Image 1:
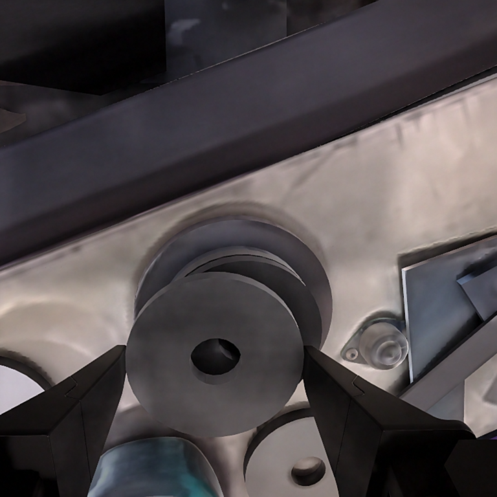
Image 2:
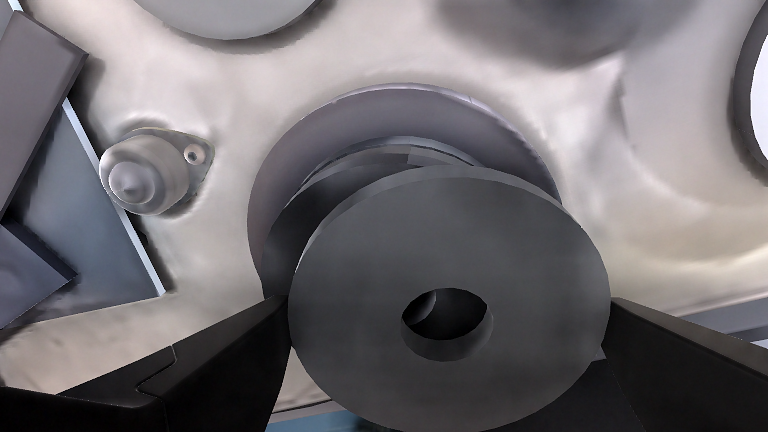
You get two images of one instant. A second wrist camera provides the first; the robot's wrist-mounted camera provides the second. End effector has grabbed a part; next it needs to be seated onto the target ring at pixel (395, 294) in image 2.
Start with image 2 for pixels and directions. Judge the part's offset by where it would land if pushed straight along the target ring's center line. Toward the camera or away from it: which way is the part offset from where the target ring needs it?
Toward
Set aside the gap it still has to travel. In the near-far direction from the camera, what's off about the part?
It's too near the camera.
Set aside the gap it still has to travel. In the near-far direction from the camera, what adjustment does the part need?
Move it farther from the camera.
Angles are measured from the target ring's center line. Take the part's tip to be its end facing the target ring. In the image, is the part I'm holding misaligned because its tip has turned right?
No
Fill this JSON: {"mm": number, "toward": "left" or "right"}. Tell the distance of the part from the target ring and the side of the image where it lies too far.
{"mm": 12.5, "toward": "right"}
